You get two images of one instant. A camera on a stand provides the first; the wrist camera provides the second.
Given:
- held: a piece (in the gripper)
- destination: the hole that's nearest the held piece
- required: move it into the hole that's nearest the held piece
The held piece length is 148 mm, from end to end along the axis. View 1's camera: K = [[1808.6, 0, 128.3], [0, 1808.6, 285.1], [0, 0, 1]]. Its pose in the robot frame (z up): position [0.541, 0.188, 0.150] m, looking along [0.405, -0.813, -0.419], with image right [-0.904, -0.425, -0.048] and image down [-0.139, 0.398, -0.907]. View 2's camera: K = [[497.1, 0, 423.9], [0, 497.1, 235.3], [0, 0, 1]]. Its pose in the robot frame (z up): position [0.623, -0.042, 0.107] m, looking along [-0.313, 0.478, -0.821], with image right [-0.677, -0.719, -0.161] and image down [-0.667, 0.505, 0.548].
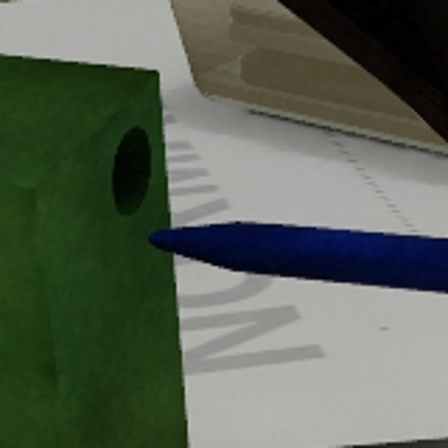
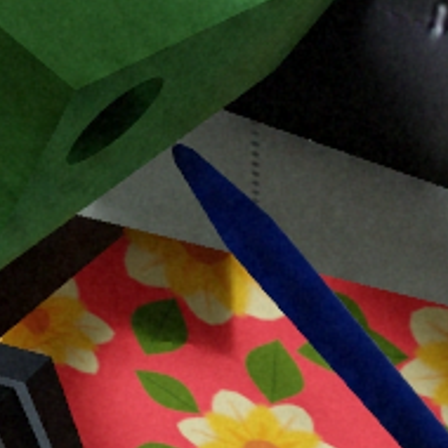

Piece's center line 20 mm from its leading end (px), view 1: [291, 251]
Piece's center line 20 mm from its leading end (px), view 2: [288, 279]
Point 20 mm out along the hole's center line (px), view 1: [280, 190]
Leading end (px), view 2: [175, 145]
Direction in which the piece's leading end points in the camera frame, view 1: [-0.83, -0.09, 0.54]
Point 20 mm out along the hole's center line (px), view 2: [279, 258]
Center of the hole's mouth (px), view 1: [132, 171]
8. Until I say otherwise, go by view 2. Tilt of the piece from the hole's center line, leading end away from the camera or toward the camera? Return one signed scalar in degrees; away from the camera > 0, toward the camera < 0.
0
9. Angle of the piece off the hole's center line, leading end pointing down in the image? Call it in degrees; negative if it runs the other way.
-9
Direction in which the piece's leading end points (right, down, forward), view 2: [-0.56, -0.78, -0.28]
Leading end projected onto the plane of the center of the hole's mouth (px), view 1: [121, 234]
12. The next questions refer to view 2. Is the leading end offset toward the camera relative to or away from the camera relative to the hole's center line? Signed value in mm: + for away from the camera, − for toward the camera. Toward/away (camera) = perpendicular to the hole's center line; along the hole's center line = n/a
8
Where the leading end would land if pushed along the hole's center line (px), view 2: [145, 119]
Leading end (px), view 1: [150, 238]
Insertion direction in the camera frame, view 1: [-0.90, -0.14, 0.40]
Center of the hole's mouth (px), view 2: [117, 120]
